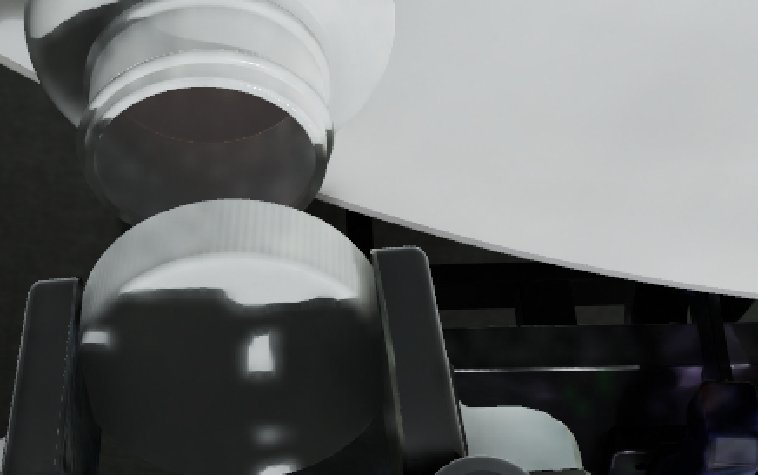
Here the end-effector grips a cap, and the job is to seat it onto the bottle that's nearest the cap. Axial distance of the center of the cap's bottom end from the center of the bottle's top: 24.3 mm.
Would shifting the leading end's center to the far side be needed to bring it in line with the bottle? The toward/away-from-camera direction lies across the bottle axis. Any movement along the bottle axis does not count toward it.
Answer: no
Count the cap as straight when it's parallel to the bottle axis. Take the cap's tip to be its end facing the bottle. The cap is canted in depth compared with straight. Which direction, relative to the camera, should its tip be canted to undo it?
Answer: Toward the camera
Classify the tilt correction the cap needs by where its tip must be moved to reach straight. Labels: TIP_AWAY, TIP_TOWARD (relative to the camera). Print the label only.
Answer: TIP_TOWARD
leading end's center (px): [232, 319]
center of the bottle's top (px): [204, 167]
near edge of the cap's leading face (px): [235, 198]
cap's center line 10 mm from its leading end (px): [232, 372]
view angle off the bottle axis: 47.6°
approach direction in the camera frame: [0.04, -0.79, 0.62]
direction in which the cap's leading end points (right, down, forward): [0.04, -0.64, 0.76]
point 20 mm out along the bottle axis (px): [202, 278]
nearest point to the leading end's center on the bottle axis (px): [201, 304]
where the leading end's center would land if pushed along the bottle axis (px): [233, 183]
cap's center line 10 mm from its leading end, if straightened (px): [231, 382]
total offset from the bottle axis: 5 mm
